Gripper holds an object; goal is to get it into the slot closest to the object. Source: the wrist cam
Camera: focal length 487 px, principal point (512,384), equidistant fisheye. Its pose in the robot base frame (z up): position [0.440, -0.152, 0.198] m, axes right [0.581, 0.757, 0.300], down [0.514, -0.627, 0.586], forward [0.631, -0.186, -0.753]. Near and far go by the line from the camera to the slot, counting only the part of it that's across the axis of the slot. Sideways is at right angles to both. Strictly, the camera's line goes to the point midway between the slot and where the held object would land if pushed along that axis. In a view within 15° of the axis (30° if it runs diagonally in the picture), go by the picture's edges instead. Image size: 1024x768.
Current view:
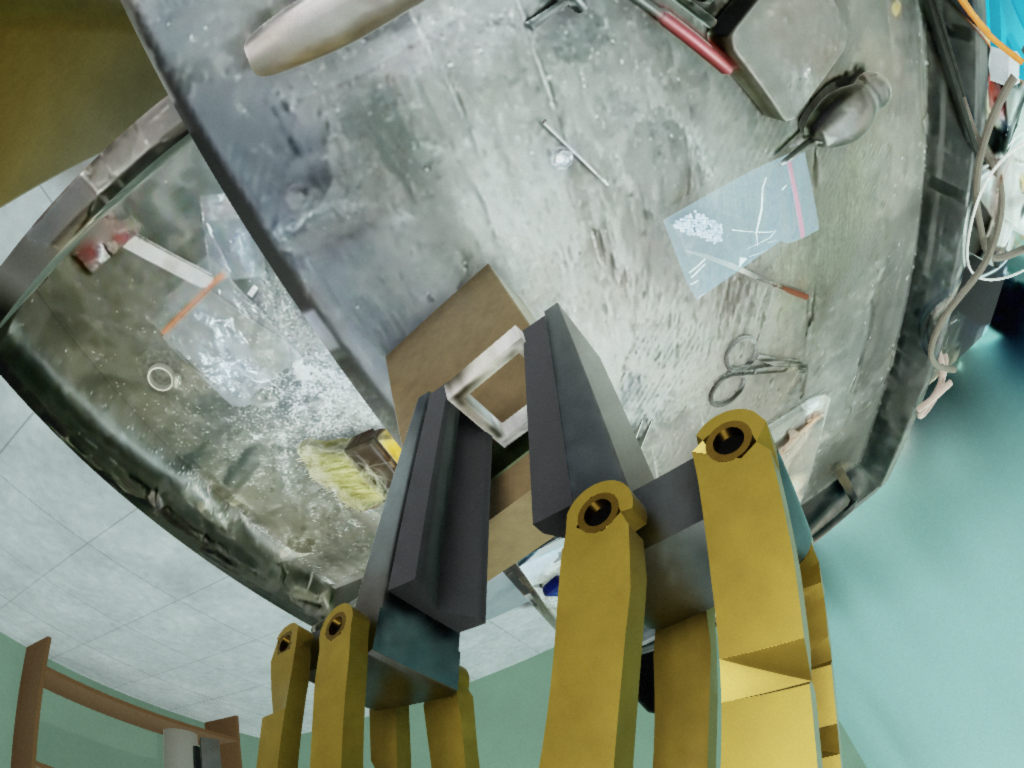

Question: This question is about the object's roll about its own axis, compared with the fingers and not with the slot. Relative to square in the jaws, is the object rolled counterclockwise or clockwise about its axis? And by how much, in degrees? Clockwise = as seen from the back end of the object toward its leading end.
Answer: Counterclockwise, 6°
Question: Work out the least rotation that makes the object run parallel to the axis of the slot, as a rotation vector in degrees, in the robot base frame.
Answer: [0, 1, -1]
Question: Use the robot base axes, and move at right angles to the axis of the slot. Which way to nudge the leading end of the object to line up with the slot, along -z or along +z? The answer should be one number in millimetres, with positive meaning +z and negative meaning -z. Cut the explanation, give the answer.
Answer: 3.6
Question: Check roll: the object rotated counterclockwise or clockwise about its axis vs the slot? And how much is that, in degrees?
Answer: Clockwise, 4°
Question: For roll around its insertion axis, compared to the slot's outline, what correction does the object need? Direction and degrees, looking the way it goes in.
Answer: Counterclockwise 4°
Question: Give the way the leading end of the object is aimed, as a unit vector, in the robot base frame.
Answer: [1.00, 0.02, 0.01]
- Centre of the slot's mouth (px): (508,450)
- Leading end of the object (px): (537,414)
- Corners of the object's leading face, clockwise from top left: (500,434), (571,381), (577,393), (504,447)
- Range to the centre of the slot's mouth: 14.7 cm
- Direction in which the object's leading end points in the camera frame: [0.60, 0.51, 0.62]
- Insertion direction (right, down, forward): [0.58, 0.51, 0.63]
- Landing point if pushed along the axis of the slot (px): (538,415)
